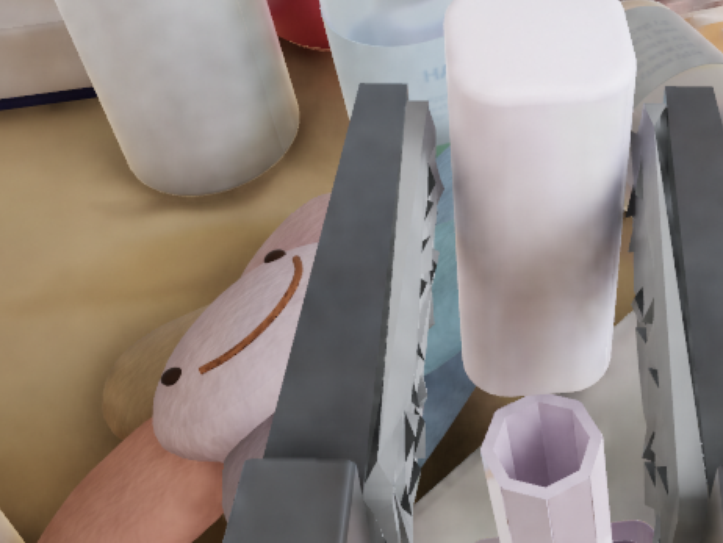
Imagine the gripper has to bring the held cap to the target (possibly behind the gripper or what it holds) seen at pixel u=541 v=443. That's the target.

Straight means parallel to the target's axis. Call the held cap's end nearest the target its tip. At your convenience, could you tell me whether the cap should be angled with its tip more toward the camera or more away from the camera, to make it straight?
Toward
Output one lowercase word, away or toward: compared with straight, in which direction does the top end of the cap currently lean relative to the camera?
toward
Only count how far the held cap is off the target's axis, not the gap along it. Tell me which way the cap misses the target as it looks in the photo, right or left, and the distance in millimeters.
Right, 1 millimeter
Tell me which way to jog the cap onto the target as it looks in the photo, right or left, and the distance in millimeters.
Left, 1 millimeter
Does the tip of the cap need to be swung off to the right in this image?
Yes.
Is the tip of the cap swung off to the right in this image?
No.
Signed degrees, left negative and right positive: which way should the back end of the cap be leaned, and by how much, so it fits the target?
-6°
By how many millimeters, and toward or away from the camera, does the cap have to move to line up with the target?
4 mm toward the camera.
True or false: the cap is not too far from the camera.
False
